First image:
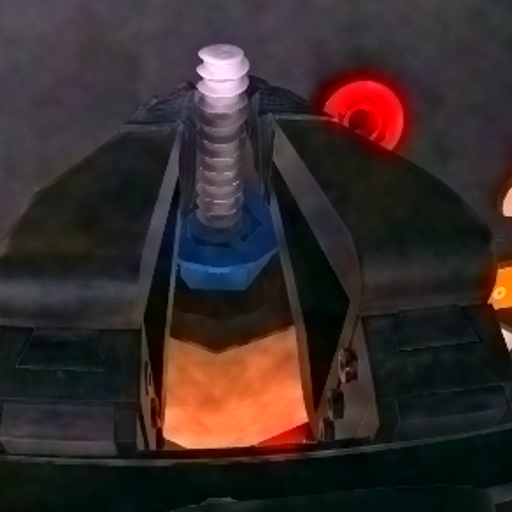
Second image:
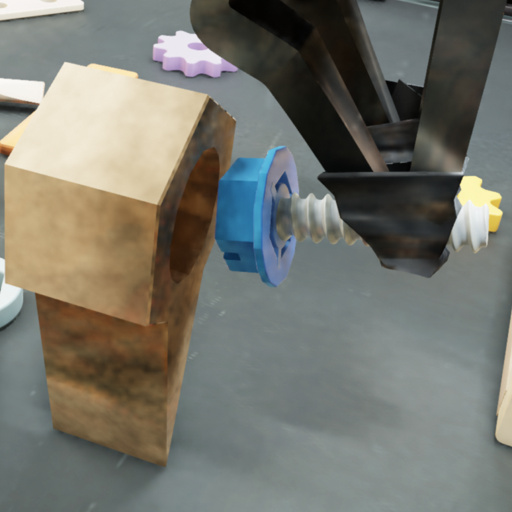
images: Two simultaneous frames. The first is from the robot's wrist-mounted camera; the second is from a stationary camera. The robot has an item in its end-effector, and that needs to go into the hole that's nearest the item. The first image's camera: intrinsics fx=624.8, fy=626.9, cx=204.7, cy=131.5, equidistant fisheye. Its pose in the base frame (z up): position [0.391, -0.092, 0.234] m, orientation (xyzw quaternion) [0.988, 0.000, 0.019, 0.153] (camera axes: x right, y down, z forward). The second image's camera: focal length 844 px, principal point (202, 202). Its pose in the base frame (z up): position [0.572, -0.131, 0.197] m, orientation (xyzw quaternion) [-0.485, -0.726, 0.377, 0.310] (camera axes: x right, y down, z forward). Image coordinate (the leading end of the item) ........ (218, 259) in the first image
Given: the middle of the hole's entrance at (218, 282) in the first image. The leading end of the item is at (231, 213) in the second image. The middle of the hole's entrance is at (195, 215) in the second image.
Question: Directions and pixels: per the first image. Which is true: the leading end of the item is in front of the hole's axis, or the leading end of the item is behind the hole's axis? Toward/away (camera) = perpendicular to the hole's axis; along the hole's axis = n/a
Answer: in front

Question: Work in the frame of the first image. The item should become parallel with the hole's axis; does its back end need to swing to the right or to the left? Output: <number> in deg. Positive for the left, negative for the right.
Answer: 0.4

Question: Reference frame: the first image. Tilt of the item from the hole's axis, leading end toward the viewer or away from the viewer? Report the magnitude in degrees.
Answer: 13.0° away

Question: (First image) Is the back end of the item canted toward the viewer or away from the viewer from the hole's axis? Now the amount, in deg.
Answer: 13.0° toward
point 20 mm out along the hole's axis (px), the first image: (219, 218)
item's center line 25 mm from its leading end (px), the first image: (220, 184)
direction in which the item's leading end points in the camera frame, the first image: [-0.01, 0.86, 0.51]
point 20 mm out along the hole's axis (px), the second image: (272, 235)
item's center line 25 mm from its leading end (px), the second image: (331, 219)
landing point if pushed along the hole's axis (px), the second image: (197, 204)
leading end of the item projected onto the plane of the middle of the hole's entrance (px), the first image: (217, 288)

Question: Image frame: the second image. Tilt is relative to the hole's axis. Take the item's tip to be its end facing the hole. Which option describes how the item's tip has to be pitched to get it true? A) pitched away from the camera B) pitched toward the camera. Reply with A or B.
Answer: B

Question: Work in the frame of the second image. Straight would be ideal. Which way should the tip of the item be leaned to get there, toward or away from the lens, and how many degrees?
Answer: Toward the lens, 6.9°
